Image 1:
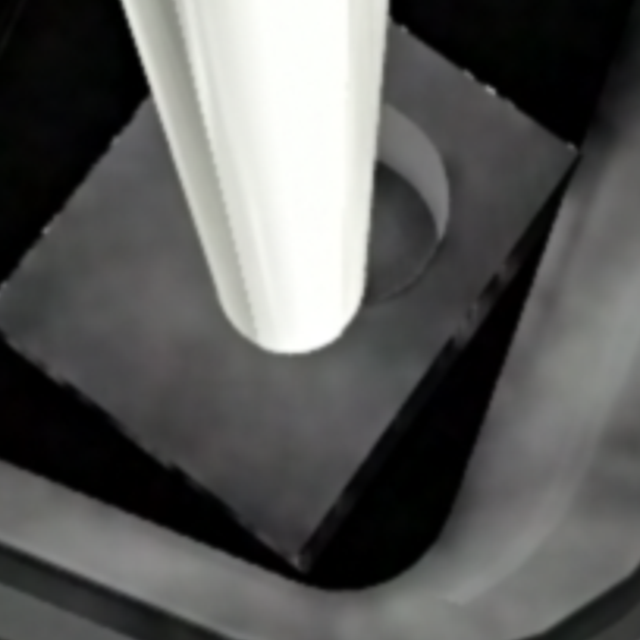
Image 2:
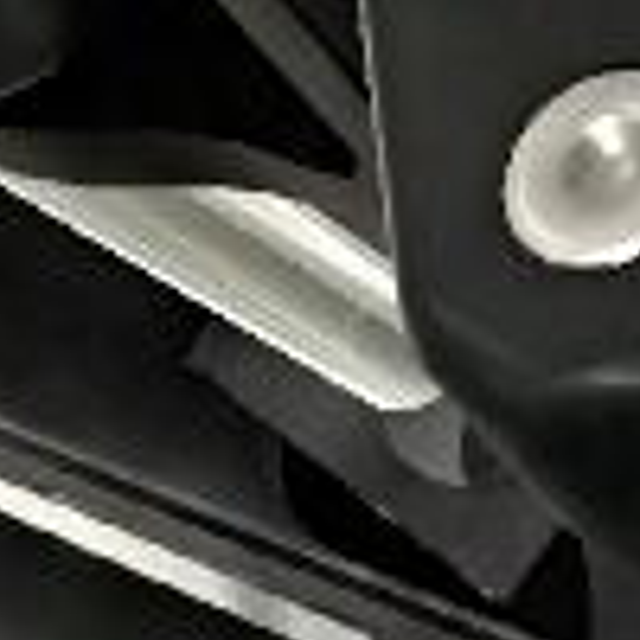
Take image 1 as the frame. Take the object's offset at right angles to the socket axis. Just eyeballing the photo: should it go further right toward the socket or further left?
It should go further right.
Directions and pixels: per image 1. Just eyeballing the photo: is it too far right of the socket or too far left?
It's too far left.
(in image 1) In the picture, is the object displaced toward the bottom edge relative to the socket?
Yes
